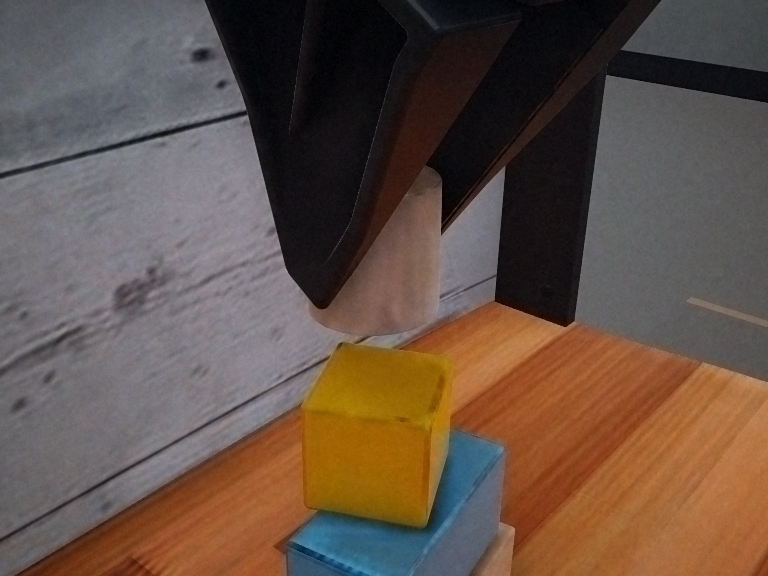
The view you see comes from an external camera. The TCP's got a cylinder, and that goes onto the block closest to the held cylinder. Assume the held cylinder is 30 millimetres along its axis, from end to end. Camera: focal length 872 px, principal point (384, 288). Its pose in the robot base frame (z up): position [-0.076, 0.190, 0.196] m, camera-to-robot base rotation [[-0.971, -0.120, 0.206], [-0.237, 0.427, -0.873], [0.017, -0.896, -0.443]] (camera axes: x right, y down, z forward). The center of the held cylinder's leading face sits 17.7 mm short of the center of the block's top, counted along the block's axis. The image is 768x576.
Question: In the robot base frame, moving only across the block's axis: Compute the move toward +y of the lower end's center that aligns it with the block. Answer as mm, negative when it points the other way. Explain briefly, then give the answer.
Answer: Move to the right ≈ 1.9 mm, along [-0.97, -0.24, 0.00]
Move further from the camera ≈ -1.4 mm, along [0.24, -0.97, 0.00]
y: 1.9 × -0.24 + -1.4 × -0.97 = 0.9 mm
So: 0.9
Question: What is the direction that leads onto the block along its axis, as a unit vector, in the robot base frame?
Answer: [0.00, 0.00, -1.00]
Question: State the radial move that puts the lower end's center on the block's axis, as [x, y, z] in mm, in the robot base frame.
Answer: [-2.2, 0.9, 0.0]
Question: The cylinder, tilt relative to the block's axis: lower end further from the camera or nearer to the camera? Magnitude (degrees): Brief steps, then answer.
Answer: Lower end at (373, 307)
10 mm back along its center line: (372, 265)
If it were straight, that would be at (373, 266)
The difference has a component of 0.5 px further from the camera
At about 1.94 px/mm, that's 0.5 / 1.94 = 0.3 mm
Its upper end leans asin(0.3 / 10) = 2° that way, so its lower end points nearer to the camera
So: nearer, 2°
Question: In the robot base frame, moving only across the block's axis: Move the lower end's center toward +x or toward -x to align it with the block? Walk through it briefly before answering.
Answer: Move to the right ≈ 1.9 mm, along [-0.97, -0.24, 0.00]
Move further from the camera ≈ -1.4 mm, along [0.24, -0.97, 0.00]
x: 1.9 × -0.97 + -1.4 × 0.24 = -2.2 mm
So: -x
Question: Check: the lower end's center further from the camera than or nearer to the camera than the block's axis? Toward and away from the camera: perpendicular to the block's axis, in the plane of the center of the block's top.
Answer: further
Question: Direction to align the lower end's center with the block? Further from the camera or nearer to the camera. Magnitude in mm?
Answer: nearer, 1.4 mm
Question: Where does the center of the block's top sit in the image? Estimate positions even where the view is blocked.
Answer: (380, 378)
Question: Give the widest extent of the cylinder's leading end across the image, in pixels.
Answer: 131 px
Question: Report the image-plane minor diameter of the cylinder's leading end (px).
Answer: 58 px
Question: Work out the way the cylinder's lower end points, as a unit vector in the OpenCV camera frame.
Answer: [0.01, 0.91, 0.42]
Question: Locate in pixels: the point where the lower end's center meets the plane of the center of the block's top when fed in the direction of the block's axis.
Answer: (372, 375)
